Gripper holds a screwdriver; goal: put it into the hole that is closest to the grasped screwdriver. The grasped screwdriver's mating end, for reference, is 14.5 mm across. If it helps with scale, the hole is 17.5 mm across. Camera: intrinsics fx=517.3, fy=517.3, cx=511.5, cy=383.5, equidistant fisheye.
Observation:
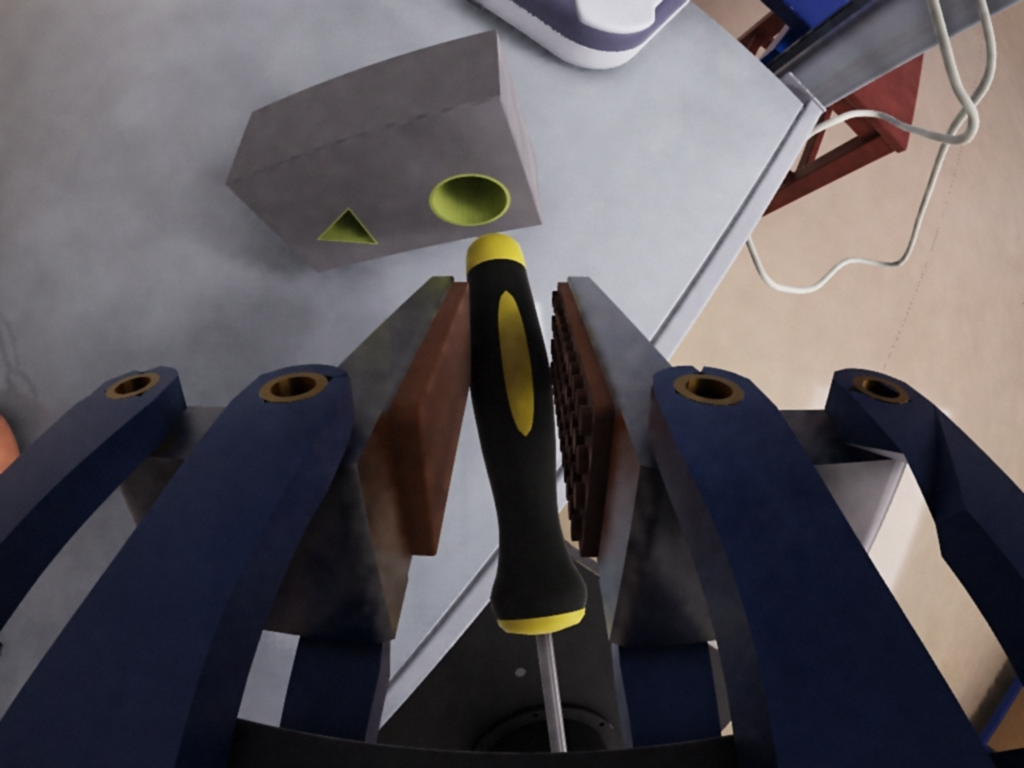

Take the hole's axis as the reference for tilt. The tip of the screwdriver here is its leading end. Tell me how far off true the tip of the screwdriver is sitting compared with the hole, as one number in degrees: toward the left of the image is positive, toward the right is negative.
4°
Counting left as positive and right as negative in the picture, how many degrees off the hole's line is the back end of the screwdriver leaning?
-4°
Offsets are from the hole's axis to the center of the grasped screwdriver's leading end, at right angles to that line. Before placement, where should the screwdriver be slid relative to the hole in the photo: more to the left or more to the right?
It should be slid more to the left.
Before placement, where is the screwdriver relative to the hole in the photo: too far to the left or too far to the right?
It's too far to the right.
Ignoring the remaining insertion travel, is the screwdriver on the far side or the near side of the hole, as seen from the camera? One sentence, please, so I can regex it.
It is on the far side.
